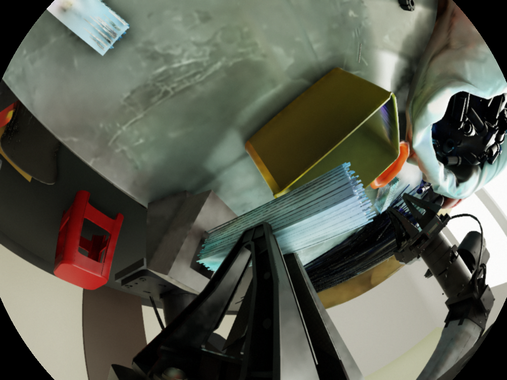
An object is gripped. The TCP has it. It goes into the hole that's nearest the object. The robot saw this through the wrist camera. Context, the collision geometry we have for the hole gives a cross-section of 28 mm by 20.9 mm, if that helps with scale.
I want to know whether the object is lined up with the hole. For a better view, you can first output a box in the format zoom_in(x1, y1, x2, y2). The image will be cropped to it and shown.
zoom_in(180, 150, 400, 370)
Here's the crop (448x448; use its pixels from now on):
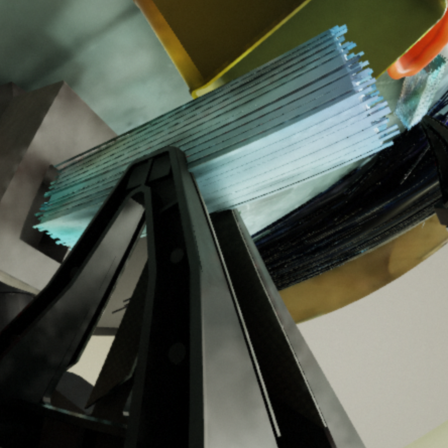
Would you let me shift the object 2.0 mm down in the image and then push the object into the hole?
No. Tilt the object's tail end 14.0° down in the image, pivoting on its leading end. Turn it 5.3° counterclockwise, as seen from its tail end. Then make that move, and slide it straight in.
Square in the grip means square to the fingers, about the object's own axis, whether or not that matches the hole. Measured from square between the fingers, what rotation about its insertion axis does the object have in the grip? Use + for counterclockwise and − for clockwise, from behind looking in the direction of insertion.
-5.8°
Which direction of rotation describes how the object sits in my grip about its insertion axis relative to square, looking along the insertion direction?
Clockwise
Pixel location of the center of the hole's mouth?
(55, 214)
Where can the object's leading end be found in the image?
(61, 209)
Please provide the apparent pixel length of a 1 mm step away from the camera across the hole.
2.3
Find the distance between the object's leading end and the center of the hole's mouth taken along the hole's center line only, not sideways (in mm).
4.1
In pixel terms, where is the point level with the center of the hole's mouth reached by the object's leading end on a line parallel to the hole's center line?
(53, 208)
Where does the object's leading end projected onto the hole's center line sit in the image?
(63, 215)
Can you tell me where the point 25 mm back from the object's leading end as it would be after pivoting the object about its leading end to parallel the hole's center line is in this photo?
(118, 210)
